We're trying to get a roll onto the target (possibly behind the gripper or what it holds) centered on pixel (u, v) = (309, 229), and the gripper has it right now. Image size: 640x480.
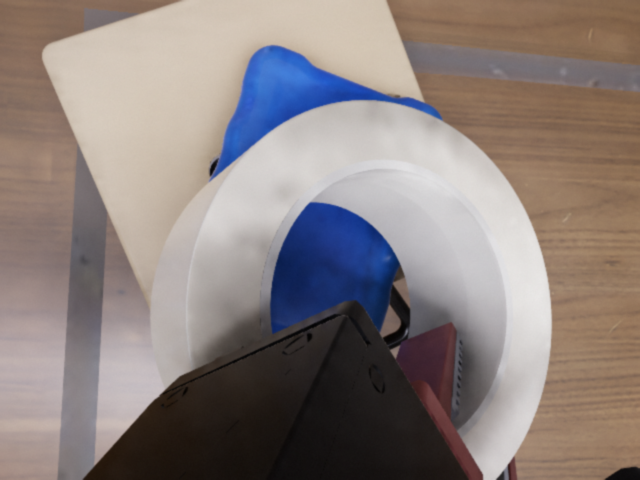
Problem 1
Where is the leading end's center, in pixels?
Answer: [319, 312]
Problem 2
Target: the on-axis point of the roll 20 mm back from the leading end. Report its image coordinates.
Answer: [347, 311]
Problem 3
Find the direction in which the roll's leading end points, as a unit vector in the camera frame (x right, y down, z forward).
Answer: [-0.45, 0.13, 0.89]
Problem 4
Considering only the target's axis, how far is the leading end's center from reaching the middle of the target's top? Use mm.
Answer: Hard to tell when looking along the axis: roughly 14 to 37 mm. A side view would settle it.
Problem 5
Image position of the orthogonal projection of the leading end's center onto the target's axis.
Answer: [321, 228]
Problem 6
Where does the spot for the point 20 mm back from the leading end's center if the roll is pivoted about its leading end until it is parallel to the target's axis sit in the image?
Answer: [330, 321]
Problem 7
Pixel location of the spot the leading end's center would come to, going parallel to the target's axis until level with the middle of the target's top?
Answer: [307, 302]
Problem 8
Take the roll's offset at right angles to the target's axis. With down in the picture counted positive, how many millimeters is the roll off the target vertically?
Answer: 29.4 mm
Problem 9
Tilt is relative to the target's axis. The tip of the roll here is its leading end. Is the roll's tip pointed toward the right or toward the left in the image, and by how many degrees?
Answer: Toward the left, 16.5°
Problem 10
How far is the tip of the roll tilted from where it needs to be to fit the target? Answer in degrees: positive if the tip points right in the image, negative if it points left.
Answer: -16.5°
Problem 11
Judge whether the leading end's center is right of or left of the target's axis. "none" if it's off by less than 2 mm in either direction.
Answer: none
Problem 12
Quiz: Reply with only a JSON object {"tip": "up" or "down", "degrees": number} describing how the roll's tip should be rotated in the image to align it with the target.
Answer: {"tip": "up", "degrees": 7.8}
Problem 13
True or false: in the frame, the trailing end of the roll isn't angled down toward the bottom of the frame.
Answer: True
